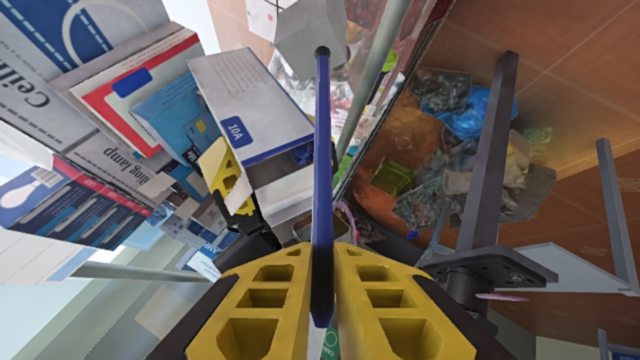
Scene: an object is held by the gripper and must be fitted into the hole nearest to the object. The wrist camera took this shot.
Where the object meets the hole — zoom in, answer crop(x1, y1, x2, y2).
crop(250, 0, 380, 130)
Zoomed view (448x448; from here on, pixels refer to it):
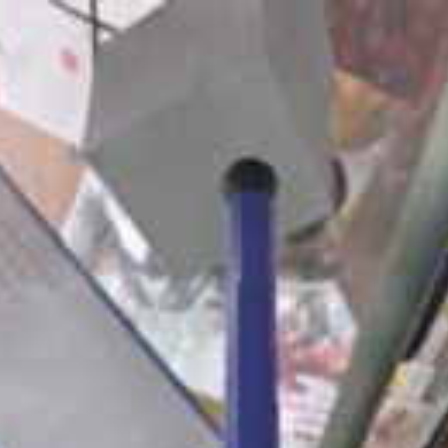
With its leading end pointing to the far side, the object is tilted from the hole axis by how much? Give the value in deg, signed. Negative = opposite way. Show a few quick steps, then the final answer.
If it were straight, the object would be seen about 36° from end-on
It's seen about 43° from end-on
Its rear end leans 43 - 36 = 7° to the far side, so its leading end points to the near side
Answer: -7
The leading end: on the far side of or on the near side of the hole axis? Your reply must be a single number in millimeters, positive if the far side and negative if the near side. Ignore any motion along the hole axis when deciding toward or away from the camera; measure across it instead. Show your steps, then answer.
Leading end at [251, 208], hole at [249, 186]
Gap along the axis ≈ 16.6 mm
Pushed straight in, it lands at [252, 147]
Its miss has a component of 39.0 px to the near side
Scale that way ≈ 5.2 px/mm
Offset = 39.0 / 5.2 = 7.5 mm
Answer: -7.5
